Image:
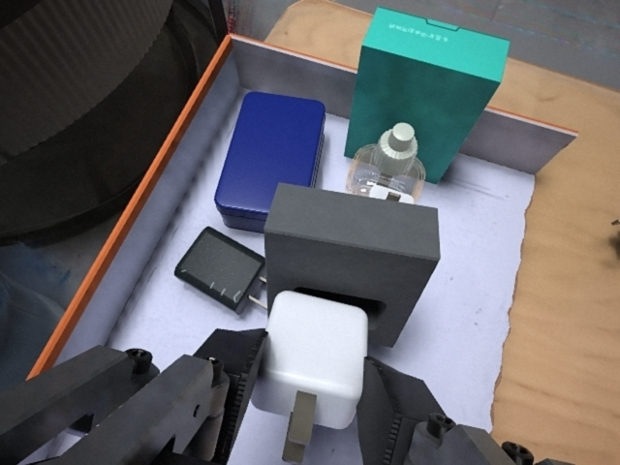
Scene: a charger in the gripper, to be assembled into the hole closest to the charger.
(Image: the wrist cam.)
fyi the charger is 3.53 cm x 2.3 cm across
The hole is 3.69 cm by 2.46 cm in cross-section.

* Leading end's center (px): [318, 315]
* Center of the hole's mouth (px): [337, 309]
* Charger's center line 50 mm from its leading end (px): [296, 443]
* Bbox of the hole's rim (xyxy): [292, 285, 388, 331]
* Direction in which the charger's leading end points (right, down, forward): [0.14, -0.56, 0.81]
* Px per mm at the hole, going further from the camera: 1.2
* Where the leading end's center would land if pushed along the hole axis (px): [321, 300]
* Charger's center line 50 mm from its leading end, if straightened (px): [293, 458]

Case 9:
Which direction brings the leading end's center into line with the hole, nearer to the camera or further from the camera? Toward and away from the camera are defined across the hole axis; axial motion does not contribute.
Further

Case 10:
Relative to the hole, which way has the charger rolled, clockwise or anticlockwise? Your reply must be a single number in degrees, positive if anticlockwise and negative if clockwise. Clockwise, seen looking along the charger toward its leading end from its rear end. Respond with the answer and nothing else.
-5

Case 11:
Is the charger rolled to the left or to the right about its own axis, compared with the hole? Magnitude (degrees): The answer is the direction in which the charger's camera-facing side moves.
Right, 5 degrees

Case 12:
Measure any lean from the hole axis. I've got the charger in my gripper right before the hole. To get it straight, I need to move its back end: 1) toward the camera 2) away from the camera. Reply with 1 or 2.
2

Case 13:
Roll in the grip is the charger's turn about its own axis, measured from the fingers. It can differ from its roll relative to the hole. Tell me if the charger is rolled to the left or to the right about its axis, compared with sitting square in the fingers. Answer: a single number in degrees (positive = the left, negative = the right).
0

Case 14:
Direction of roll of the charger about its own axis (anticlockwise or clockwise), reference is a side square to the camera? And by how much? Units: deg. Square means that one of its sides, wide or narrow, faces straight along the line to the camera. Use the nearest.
Clockwise, 5 degrees
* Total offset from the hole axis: 9 mm
